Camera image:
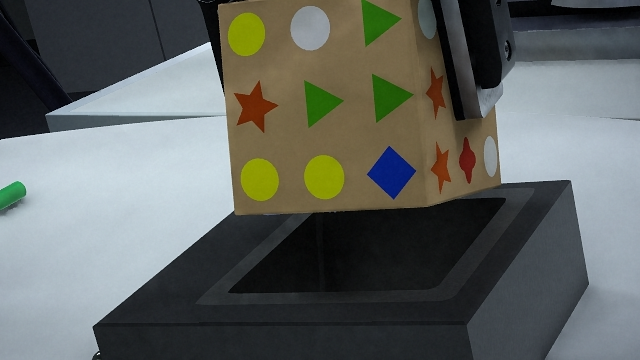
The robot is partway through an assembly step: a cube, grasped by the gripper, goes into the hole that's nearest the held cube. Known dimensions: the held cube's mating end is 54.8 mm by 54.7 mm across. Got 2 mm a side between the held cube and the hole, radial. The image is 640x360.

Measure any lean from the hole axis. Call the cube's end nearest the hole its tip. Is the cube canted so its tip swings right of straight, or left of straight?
Left

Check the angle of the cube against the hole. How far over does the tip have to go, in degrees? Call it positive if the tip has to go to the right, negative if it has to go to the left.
+7°

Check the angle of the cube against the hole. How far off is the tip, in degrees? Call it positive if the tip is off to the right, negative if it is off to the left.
-7°

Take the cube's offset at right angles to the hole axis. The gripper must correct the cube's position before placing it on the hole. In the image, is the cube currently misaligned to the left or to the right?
To the right

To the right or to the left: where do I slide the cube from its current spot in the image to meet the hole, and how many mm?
To the left, 3 mm

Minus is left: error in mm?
3 mm

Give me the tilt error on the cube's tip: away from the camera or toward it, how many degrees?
Toward the camera, 15°

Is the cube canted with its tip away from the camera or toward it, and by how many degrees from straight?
Tip toward the camera, 15°
